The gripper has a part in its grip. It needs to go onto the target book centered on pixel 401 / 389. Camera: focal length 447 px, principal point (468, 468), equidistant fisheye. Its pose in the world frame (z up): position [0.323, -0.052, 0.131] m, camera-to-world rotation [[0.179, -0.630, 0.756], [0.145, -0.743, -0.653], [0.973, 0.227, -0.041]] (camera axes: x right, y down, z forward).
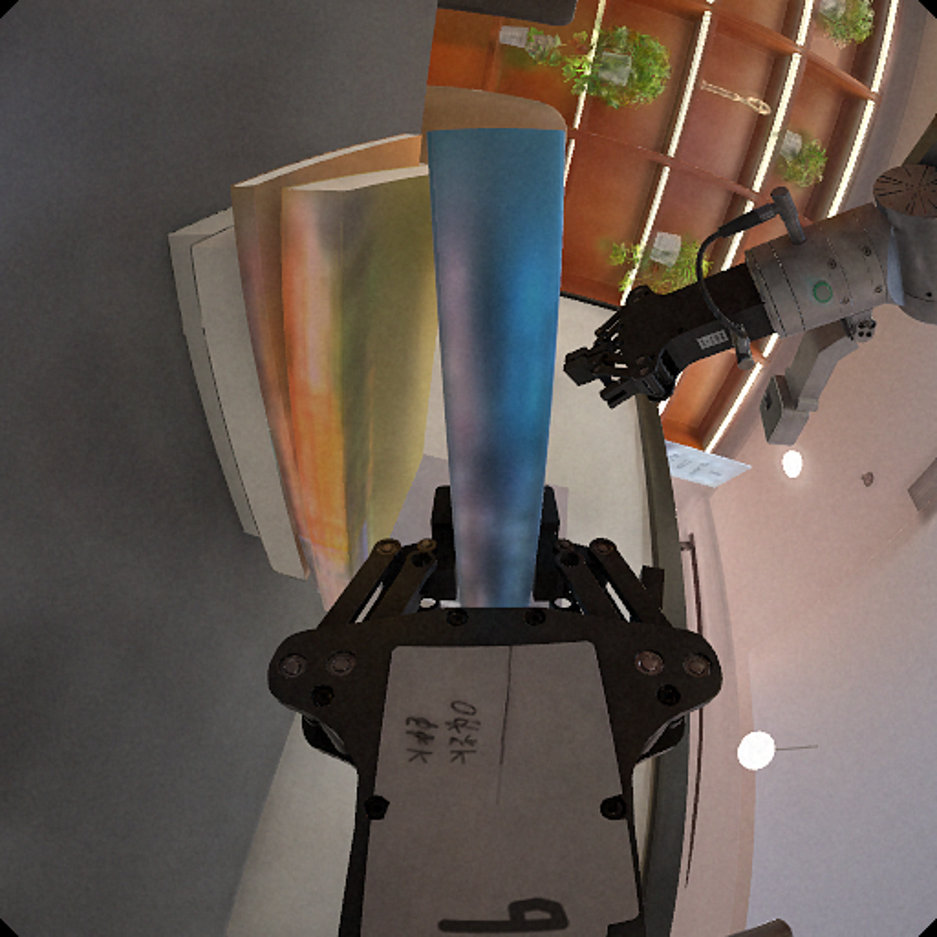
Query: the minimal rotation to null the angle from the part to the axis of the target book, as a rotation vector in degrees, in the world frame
[10, -8, 0]
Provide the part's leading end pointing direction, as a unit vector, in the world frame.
[-0.15, -0.18, -0.97]
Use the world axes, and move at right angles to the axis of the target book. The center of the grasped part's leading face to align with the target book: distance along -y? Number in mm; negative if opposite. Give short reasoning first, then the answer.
Move down in the image ≈ -16.7 mm, along [-0.57, -0.82, 0.00]
Move farther from the camera ≈ 34.8 mm, along [0.82, -0.57, 0.00]
y: -16.7 × -0.82 + 34.8 × -0.57 = -6.1 mm
Answer: 6.1
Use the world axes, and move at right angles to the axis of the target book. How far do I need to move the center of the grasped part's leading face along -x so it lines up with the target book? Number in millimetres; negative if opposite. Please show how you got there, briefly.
Move down in the image ≈ -16.7 mm, along [-0.57, -0.82, 0.00]
Move farther from the camera ≈ 34.8 mm, along [0.82, -0.57, 0.00]
x: -16.7 × -0.57 + 34.8 × 0.82 = 38.1 mm
Answer: -38.1
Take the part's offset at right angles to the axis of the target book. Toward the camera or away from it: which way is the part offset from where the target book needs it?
Toward
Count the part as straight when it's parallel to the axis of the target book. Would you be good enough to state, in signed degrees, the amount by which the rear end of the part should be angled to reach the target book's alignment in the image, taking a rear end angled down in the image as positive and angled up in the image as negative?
+13°
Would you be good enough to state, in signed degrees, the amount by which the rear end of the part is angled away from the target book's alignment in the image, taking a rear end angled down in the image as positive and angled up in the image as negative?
-13°
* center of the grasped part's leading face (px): (469, 441)
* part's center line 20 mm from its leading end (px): (516, 440)
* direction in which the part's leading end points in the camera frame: [-1.00, 0.00, 0.05]
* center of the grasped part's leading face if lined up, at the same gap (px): (480, 406)
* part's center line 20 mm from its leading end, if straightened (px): (515, 452)
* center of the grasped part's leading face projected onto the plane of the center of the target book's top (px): (376, 420)
